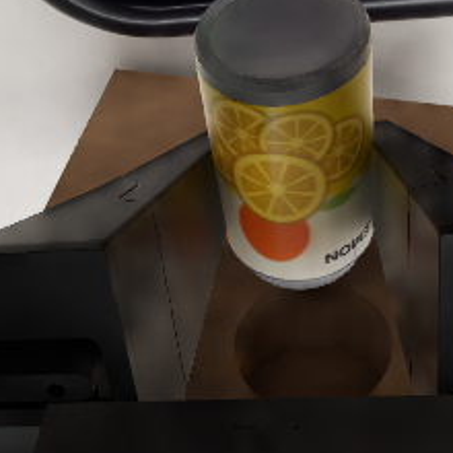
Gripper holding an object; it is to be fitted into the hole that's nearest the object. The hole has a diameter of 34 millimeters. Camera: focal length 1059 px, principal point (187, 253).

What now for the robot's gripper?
Shift the object 4 mm to the near side. Then guide it straight in.

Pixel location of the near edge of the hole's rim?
(317, 413)

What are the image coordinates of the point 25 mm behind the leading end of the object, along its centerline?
(292, 152)

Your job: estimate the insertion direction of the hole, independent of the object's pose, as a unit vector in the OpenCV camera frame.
[0.13, 0.63, 0.77]

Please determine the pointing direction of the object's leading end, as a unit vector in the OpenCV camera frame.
[0.15, 0.63, 0.76]

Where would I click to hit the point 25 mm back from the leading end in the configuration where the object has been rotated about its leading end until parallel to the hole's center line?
(294, 152)

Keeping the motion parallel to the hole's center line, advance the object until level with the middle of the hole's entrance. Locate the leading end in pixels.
(308, 329)
